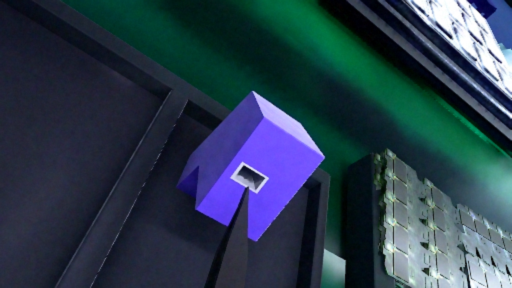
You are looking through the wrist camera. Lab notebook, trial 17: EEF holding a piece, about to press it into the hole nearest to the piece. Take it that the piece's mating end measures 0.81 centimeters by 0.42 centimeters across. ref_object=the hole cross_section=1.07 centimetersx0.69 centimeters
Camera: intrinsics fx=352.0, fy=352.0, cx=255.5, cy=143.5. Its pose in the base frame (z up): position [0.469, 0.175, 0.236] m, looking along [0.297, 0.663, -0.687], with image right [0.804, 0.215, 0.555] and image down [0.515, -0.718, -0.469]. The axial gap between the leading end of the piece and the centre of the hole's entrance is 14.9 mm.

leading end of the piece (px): x=247, y=187
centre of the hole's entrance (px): x=249, y=178
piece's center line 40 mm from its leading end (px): x=227, y=270
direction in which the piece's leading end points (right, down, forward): [0.10, -0.42, 0.90]
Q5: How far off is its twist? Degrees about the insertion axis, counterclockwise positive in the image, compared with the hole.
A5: -13
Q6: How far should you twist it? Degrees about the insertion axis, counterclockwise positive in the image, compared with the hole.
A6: +13
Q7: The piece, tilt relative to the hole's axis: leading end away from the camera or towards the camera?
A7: towards
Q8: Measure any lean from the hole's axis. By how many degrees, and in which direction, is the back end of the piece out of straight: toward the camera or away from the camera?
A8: 2°, away from the camera
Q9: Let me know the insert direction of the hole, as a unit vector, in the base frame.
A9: [0.00, 0.85, -0.53]
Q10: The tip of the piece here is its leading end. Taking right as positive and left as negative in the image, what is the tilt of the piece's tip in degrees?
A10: 13°
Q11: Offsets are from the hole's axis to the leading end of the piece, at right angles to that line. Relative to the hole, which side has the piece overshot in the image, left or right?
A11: Left
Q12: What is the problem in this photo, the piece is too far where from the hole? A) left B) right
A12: A
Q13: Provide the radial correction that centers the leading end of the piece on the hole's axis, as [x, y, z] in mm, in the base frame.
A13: [4.0, -0.9, -1.4]
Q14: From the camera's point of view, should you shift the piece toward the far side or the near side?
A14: The far side
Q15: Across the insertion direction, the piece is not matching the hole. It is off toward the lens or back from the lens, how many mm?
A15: Toward the lens, 4.0 mm.
